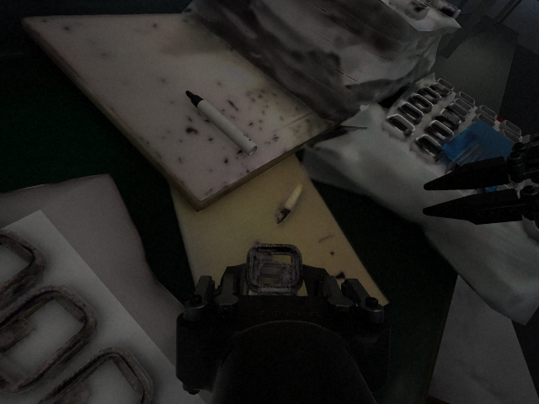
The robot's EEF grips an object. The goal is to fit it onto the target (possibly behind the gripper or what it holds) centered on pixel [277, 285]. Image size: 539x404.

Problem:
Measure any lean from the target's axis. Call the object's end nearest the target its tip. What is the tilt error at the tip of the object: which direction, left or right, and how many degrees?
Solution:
Right, 16°
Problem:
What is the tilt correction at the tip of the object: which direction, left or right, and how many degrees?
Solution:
Left, 16°
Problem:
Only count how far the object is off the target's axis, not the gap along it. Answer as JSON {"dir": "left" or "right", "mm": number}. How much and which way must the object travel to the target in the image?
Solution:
{"dir": "right", "mm": 6.3}
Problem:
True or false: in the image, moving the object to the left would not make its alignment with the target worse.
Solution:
False
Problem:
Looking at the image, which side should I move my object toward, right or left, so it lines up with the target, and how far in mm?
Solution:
Right, 6.3 mm
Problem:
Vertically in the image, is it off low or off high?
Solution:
High
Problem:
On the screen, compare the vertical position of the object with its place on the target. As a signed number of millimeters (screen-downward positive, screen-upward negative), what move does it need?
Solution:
+9.8 mm
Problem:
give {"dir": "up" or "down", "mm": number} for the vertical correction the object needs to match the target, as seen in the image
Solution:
{"dir": "down", "mm": 9.8}
